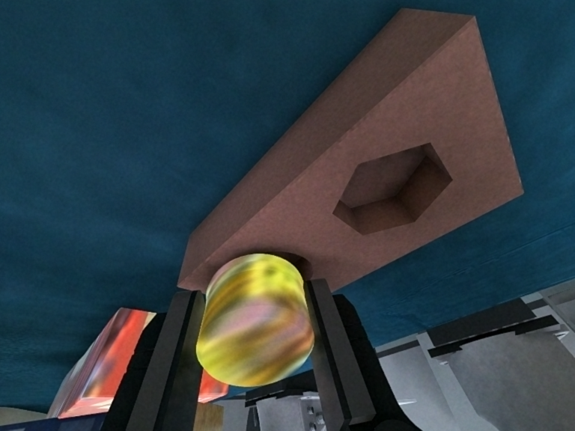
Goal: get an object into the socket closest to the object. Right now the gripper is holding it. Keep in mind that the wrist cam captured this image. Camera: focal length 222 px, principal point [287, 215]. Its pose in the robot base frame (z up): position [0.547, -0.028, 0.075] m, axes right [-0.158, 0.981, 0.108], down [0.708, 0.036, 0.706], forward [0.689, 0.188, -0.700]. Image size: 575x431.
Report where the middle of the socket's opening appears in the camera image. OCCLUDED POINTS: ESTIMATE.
[269, 277]
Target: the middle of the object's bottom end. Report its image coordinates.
[256, 292]
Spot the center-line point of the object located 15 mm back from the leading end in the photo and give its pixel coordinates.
[256, 327]
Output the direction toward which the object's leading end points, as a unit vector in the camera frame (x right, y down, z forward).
[-0.13, -0.41, 0.90]
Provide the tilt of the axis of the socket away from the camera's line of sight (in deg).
61
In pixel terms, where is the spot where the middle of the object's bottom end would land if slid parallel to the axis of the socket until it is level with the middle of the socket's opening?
[256, 270]
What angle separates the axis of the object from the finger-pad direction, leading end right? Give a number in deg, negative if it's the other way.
1
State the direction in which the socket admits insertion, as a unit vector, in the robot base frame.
[0.00, 0.00, -1.00]
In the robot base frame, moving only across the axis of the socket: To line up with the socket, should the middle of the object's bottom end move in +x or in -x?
+x
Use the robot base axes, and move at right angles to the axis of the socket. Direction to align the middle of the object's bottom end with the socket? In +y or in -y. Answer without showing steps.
+y
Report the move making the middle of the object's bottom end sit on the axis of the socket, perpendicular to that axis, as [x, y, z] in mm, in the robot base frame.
[5.3, 6.0, 0.0]
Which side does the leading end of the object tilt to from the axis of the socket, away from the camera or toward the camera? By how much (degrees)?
20 deg away
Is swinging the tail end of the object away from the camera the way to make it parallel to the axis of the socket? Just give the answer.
yes
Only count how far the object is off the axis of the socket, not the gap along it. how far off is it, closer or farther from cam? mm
closer, 6 mm
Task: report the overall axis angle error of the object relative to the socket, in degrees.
20
